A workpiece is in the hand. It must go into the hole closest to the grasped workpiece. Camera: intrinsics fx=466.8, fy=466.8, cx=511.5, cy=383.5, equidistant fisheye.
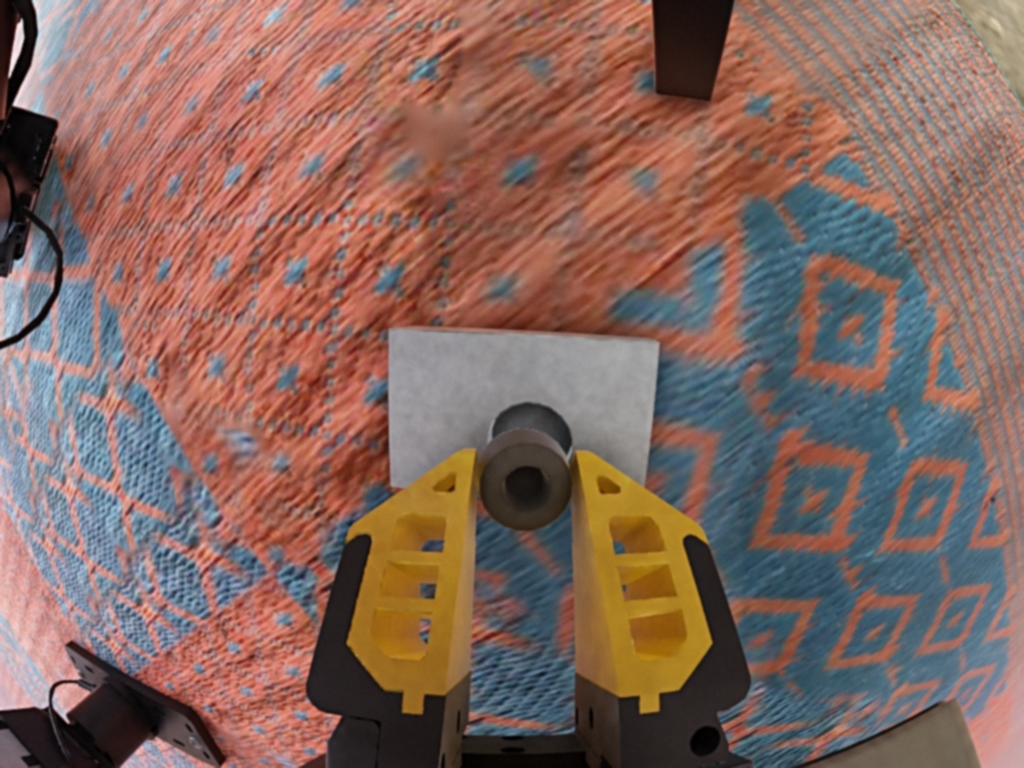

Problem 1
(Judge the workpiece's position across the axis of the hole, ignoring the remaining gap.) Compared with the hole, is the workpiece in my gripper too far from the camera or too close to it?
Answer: It's too far from the camera.
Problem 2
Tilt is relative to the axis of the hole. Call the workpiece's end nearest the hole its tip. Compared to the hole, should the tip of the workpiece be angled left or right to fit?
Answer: Right.
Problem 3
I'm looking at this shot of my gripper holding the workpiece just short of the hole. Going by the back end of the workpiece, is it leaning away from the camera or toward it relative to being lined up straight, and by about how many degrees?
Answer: Toward the camera, 6°
